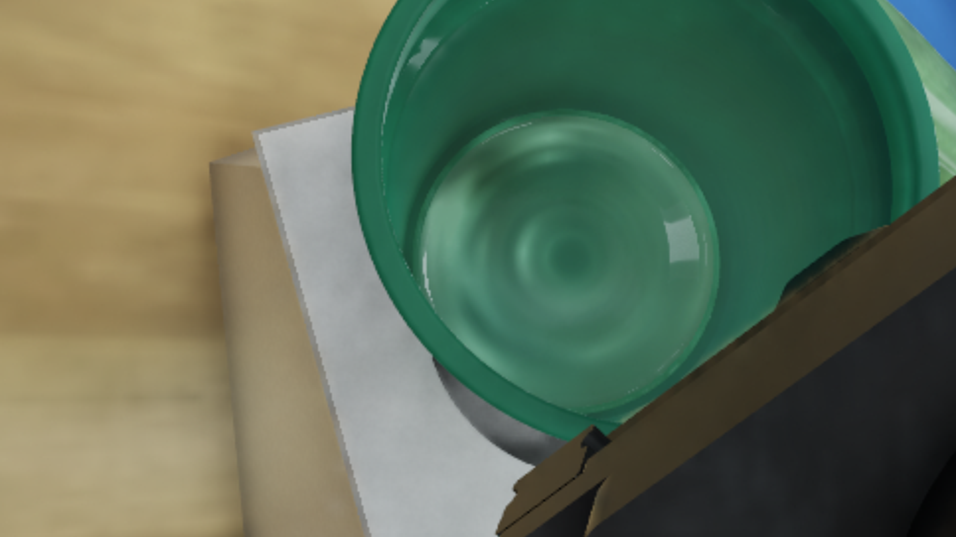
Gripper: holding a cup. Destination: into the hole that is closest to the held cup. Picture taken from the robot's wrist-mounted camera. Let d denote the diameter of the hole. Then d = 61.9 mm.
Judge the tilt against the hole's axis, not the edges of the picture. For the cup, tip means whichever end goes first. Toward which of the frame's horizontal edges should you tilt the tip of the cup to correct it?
Toward the top edge

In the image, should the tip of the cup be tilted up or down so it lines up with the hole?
up

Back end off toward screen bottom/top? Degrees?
Toward screen top, 2°

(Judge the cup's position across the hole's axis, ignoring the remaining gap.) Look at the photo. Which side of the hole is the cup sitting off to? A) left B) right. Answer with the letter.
A

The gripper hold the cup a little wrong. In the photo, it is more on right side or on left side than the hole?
Left side

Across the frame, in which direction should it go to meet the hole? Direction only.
right

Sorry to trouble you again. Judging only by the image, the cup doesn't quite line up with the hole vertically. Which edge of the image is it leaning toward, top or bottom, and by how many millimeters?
Top, 7.3 mm

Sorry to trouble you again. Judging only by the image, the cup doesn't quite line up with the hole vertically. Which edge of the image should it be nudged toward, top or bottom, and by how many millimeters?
Bottom, 7.3 mm

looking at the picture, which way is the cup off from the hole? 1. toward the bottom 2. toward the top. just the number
2
